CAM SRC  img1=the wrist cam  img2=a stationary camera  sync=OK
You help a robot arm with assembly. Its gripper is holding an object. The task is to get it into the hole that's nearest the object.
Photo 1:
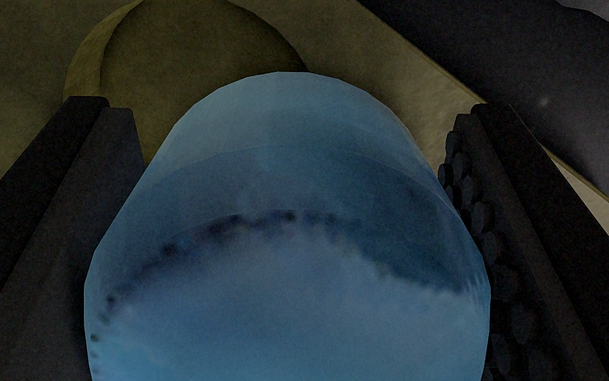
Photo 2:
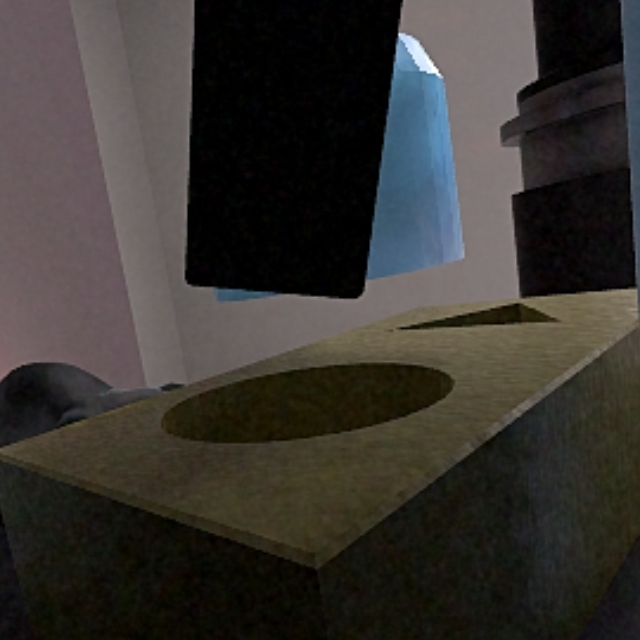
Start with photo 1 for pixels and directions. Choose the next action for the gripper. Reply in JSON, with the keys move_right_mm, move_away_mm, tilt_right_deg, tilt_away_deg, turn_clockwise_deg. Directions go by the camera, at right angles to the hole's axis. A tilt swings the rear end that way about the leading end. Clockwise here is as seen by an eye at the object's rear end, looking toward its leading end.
{"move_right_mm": -16.4, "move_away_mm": -2.7, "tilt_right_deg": 1, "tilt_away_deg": 0, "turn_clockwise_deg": 0}

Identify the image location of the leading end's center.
(290, 210)

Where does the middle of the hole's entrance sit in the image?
(194, 129)

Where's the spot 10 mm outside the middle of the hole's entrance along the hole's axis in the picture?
(182, 153)

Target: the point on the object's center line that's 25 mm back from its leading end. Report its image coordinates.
(288, 337)

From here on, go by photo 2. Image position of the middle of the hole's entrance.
(299, 395)

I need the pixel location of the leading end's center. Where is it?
(333, 279)

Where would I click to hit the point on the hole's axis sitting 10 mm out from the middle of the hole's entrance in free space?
(288, 327)

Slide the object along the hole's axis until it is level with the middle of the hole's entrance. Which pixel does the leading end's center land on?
(345, 368)

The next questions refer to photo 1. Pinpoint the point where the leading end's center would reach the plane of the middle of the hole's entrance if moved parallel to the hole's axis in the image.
(290, 167)
